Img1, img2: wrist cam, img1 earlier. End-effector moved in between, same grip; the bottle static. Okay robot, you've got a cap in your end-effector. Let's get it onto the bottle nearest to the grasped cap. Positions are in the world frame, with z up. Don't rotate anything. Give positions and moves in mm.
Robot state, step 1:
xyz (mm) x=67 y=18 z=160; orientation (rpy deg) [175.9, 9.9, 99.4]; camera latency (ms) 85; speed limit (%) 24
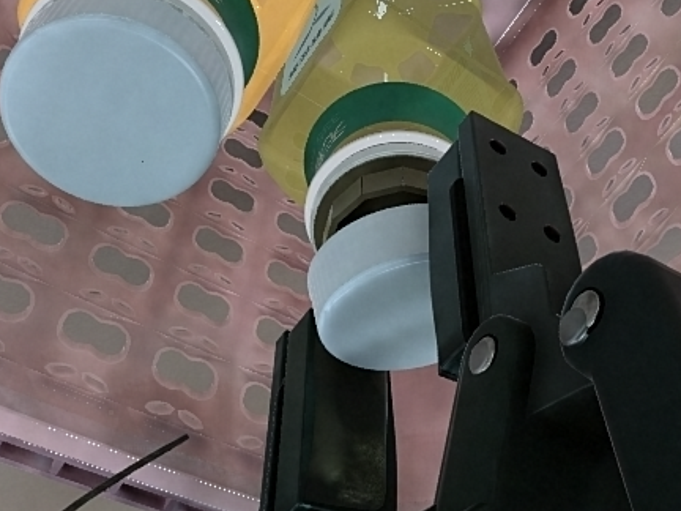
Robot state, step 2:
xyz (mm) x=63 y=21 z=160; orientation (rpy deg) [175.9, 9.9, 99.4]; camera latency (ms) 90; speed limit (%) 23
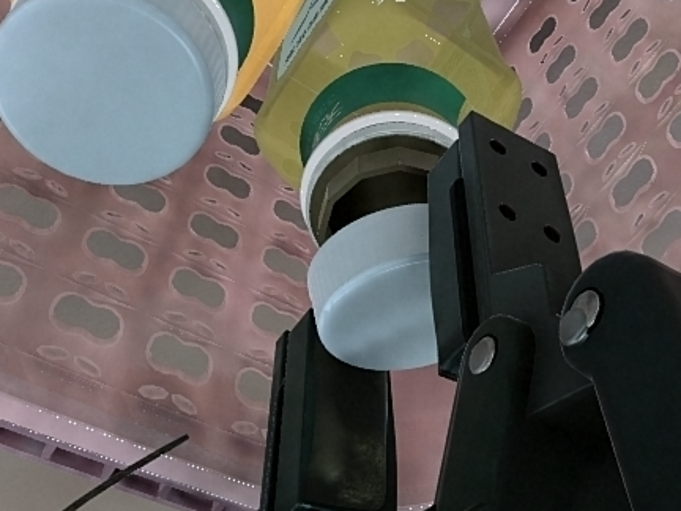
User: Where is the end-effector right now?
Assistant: x=63 y=21 z=160

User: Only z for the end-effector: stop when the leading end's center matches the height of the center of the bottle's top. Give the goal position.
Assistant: x=63 y=21 z=151

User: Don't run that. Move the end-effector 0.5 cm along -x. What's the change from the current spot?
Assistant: x=-5 y=0 z=0

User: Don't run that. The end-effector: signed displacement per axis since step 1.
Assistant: x=-4 y=3 z=0
